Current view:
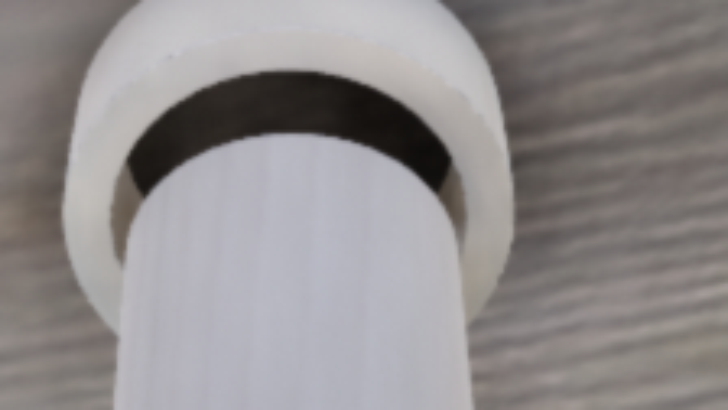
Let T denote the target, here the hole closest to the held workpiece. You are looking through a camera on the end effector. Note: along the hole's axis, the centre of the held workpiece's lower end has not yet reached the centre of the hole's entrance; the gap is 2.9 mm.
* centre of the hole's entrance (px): [288, 222]
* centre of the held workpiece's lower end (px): [291, 260]
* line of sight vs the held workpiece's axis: 43 degrees
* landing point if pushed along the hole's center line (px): [291, 241]
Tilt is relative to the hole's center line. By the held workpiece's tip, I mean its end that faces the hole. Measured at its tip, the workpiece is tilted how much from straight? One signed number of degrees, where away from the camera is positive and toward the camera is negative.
-7°
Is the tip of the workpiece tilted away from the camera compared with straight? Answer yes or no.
no
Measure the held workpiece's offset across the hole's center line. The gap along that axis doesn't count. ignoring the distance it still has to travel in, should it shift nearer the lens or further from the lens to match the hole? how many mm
nearer the lens, 2 mm
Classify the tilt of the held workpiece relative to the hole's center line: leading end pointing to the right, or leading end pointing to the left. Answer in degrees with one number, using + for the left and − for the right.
0
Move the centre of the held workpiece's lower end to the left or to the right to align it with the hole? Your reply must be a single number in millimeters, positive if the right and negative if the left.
0
